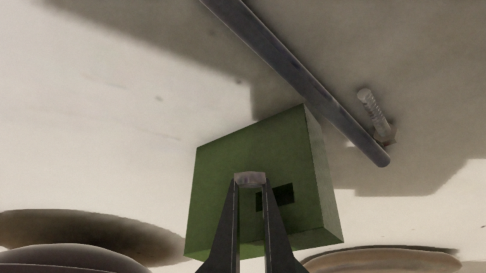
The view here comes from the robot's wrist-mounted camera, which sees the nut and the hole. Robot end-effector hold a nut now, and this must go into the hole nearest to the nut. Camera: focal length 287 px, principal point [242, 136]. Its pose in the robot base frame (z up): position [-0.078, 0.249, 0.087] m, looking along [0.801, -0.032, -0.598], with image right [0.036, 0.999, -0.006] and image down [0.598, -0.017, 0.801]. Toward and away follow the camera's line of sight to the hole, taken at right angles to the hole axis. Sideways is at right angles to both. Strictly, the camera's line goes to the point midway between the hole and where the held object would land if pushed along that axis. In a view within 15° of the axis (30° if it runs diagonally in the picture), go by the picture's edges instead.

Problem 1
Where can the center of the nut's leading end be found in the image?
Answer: [258, 181]
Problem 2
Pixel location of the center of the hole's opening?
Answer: [273, 197]
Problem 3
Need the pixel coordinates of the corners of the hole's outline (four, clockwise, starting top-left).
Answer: [255, 193], [292, 182], [294, 202], [255, 212]
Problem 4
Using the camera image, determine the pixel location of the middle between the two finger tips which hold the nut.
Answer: [250, 176]
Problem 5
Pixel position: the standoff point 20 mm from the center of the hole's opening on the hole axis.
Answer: [244, 176]
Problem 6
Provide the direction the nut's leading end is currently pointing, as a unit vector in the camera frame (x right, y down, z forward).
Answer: [0.56, 0.24, 0.79]
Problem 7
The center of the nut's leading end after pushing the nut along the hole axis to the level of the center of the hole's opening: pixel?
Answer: [271, 191]
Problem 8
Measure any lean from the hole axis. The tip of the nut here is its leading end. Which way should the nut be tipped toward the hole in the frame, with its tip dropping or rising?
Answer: dropping
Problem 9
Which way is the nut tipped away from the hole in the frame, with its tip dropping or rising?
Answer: rising
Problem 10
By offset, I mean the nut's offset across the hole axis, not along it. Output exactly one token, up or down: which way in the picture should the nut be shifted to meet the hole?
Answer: down
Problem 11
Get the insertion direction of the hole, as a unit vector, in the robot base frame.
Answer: [0.84, 0.54, 0.00]
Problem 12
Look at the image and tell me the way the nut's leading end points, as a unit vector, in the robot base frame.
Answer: [0.80, 0.53, -0.28]
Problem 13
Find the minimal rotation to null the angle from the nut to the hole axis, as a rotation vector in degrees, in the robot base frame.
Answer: [9, -14, -1]
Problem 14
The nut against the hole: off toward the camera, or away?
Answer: away
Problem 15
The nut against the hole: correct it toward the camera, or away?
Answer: toward the camera
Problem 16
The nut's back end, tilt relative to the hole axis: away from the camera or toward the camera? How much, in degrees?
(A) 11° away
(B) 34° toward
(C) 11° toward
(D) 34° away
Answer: C
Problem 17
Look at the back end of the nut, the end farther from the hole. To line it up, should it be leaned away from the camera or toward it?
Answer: Away
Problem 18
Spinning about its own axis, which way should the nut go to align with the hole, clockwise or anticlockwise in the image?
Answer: It should go anticlockwise.
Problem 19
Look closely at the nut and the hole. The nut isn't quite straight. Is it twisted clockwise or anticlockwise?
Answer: clockwise
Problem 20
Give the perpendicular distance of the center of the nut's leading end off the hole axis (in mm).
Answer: 2.8 mm
